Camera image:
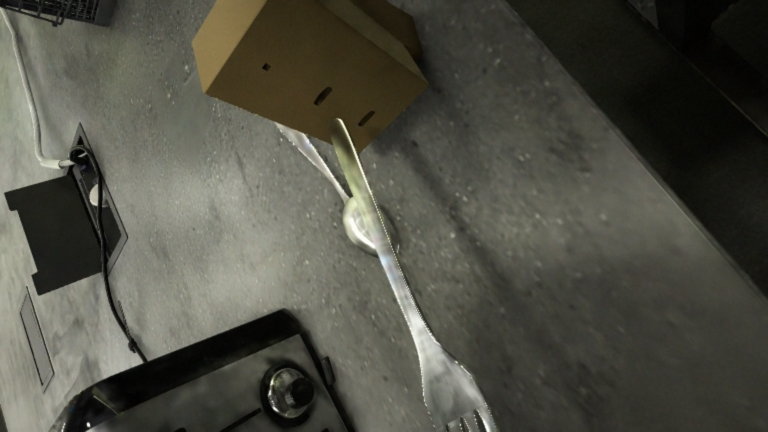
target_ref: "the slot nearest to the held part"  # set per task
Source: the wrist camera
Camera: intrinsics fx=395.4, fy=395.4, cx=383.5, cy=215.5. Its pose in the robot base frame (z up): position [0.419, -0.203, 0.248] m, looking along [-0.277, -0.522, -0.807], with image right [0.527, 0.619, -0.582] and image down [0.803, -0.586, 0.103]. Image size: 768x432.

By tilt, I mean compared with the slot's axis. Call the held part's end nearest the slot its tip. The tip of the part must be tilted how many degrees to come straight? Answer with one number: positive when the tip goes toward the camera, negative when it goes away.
+7.5°
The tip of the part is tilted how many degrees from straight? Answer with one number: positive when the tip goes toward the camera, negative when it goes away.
-7.5°
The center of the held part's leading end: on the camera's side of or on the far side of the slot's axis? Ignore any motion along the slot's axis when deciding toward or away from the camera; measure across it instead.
Far side
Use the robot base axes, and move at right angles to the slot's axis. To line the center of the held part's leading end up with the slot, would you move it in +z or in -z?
+z
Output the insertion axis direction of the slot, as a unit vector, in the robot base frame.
[-0.97, 0.00, -0.25]
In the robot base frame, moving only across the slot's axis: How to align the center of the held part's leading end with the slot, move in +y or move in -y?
+y
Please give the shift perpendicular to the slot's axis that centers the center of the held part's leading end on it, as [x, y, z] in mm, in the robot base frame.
[-0.8, 2.9, 3.3]
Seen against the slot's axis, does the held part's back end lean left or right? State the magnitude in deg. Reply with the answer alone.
Left, 0.3°
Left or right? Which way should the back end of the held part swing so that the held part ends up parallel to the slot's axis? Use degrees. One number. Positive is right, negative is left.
0.3
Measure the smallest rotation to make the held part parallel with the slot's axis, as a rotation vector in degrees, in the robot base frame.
[1, 6, -4]
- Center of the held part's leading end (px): (333, 121)
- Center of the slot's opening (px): (322, 96)
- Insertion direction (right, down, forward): [-0.36, -0.80, 0.47]
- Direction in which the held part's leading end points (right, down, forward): [-0.33, -0.74, 0.58]
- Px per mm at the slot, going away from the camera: 1.4
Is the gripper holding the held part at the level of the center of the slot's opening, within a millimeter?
No
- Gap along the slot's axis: 15.4 mm
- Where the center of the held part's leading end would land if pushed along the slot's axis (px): (324, 102)
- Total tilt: 7.5°
